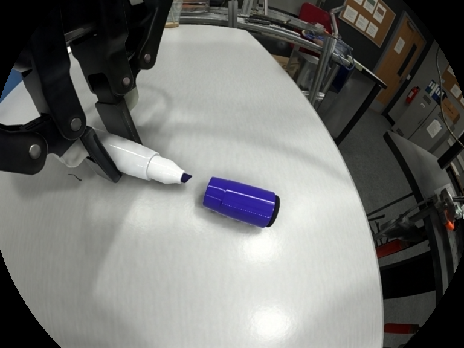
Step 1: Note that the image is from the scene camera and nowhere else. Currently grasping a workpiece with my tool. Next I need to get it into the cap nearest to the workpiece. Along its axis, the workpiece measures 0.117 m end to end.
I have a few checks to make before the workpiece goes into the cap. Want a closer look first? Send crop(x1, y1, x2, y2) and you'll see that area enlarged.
crop(130, 120, 230, 220)
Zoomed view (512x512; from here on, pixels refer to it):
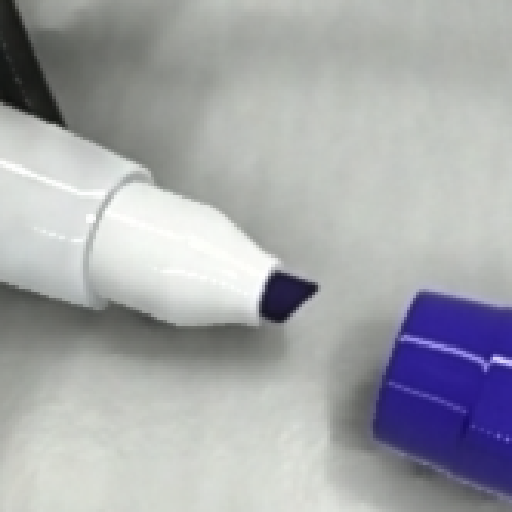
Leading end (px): (315, 300)
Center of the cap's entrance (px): (397, 364)
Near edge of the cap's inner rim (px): (389, 363)
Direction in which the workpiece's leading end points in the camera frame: [0.95, 0.32, 0.00]
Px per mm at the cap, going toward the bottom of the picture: 11.1

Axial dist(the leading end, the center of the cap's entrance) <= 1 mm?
No
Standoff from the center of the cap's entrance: 0.0097 m
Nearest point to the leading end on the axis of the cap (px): (298, 331)
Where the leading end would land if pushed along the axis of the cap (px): (410, 332)

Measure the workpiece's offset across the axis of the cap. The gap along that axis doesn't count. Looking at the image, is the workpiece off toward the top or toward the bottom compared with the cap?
It's off toward the top of the image.

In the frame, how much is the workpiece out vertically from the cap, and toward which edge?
3.2 mm, toward the top edge

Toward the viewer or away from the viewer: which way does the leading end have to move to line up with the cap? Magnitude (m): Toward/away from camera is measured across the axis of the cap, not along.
Unclear from this view: probably between 0.0100 m toward and 0.0010 m away. I'd look again from closer, or from another side.
